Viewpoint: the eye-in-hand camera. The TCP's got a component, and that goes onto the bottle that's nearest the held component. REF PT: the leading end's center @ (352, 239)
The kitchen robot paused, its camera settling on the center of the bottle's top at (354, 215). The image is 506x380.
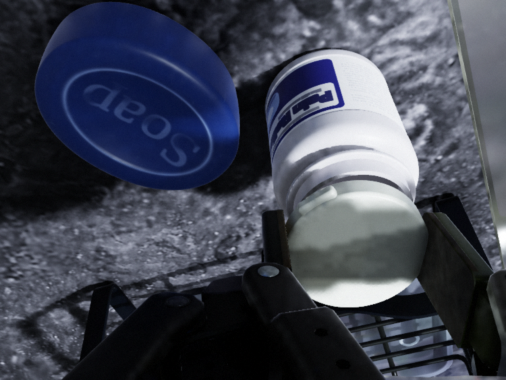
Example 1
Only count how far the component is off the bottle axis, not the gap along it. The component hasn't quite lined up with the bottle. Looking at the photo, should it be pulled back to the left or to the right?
It should be pulled back to the right.
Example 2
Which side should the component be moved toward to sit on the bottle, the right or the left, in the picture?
right
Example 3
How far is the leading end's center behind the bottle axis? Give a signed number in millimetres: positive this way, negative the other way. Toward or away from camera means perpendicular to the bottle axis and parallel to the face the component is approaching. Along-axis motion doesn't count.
2
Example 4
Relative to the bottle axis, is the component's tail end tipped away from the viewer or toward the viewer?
Toward
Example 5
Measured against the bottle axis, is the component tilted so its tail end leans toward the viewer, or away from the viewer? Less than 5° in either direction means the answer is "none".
Toward
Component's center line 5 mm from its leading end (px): (354, 249)
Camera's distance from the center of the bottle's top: 17.9 cm
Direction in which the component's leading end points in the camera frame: [-0.01, -0.54, 0.84]
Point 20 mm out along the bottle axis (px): (366, 265)
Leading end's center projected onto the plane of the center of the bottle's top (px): (347, 222)
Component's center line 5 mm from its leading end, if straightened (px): (355, 251)
